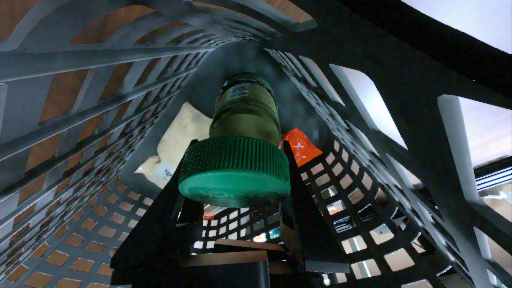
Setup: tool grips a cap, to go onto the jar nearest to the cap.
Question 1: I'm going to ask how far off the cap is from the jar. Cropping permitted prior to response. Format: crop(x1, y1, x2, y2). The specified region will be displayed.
crop(130, 70, 300, 240)
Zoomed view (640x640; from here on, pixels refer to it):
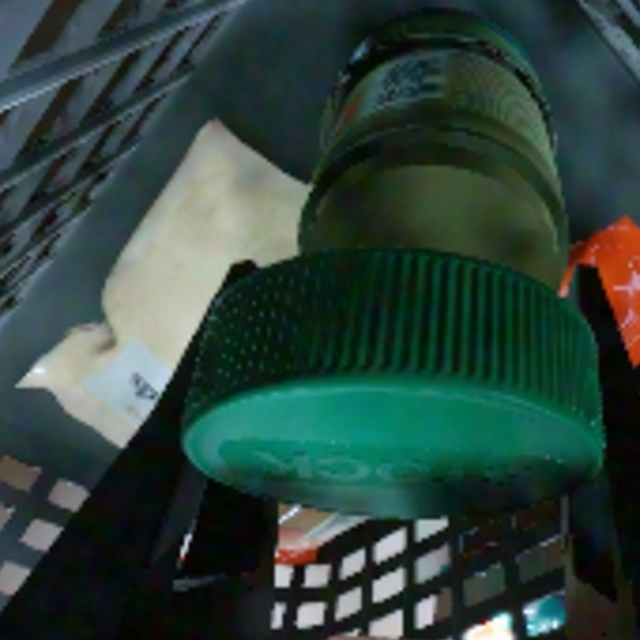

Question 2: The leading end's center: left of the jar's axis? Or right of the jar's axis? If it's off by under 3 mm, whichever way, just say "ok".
left

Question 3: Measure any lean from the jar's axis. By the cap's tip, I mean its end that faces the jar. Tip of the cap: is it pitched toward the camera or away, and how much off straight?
Toward, 17°

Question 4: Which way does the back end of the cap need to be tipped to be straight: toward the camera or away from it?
The back end needs to be tipped toward the camera.

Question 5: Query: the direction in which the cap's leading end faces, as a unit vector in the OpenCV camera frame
[0.01, -0.82, 0.57]

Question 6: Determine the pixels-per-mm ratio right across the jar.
4.4

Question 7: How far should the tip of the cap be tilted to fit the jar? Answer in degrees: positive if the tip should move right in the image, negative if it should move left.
+2°

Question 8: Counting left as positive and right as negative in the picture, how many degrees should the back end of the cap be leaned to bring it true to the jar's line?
2°

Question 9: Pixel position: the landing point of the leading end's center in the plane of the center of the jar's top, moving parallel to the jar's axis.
[419, 255]

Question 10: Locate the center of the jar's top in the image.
[432, 283]

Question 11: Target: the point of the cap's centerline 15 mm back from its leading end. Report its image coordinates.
[399, 440]

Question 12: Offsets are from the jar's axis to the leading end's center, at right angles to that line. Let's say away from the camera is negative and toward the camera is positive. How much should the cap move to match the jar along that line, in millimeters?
-7 mm

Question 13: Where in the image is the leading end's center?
[406, 359]
